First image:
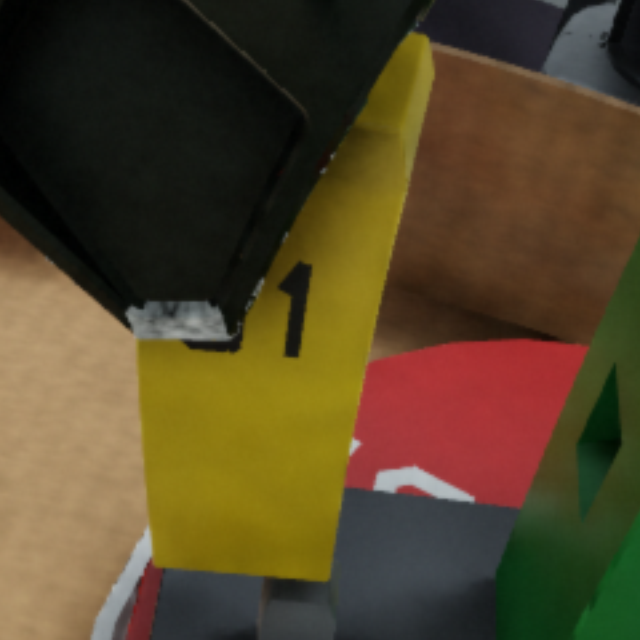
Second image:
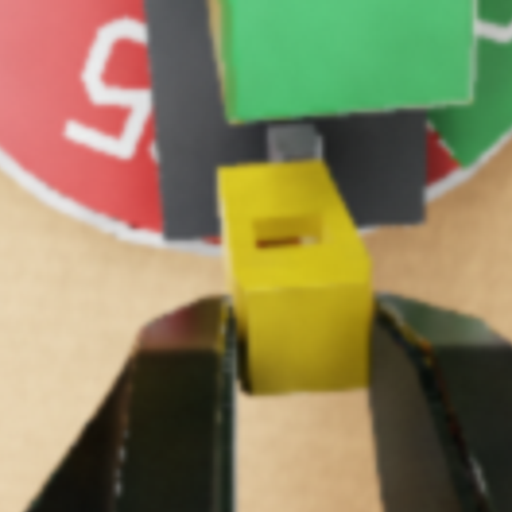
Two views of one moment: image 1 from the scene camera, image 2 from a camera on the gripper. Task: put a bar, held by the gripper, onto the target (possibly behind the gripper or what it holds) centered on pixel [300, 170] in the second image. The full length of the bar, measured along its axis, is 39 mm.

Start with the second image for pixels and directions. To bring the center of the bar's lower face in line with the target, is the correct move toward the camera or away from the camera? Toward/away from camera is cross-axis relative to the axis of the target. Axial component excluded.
Toward
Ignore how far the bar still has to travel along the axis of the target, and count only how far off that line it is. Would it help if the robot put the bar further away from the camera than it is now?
No
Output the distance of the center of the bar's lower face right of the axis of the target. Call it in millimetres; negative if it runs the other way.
-5.3
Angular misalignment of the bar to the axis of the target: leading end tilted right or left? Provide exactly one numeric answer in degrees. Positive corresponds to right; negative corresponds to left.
-1
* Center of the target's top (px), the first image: [301, 576]
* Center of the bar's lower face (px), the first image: [253, 503]
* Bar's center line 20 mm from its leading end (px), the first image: [267, 316]
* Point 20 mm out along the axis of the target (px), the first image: [320, 404]
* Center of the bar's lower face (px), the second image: [272, 212]
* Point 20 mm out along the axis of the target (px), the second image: [318, 220]
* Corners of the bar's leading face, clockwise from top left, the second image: [217, 167], [323, 159], [325, 257], [223, 264]
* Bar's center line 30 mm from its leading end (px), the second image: [297, 304]
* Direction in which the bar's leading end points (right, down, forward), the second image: [0.01, -0.37, 0.93]
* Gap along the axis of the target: 3.4 mm
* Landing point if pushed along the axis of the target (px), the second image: [270, 204]
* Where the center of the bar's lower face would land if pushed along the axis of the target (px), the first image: [252, 529]
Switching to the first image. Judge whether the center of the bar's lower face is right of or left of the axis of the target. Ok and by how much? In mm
Left, 4.3 mm
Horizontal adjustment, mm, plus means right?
4.3 mm
